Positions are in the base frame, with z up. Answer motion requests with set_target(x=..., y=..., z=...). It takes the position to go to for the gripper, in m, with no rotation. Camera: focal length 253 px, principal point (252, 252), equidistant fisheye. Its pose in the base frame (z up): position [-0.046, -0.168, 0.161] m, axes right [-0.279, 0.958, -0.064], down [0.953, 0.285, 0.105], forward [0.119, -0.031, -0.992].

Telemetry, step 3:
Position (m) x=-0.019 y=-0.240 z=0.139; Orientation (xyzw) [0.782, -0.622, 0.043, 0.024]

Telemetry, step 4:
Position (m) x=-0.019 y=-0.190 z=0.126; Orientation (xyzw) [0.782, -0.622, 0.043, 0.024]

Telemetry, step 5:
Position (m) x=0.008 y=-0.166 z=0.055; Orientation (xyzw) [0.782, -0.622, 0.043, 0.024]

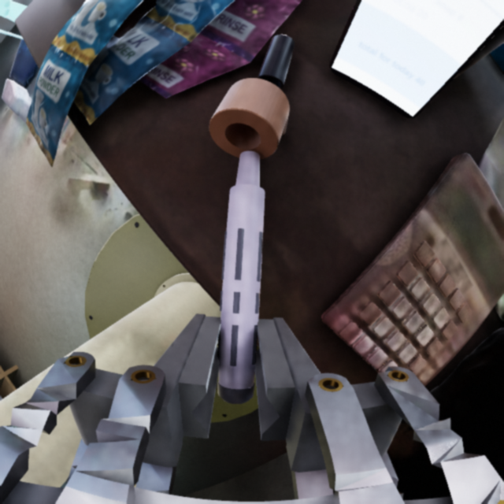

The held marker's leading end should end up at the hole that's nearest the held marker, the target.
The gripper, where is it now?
x=0.008 y=-0.166 z=0.055
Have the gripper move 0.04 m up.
set_target(x=0.008, y=-0.166, z=0.095)
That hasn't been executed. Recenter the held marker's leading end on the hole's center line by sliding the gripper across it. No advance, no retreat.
set_target(x=0.003, y=-0.171, z=0.065)
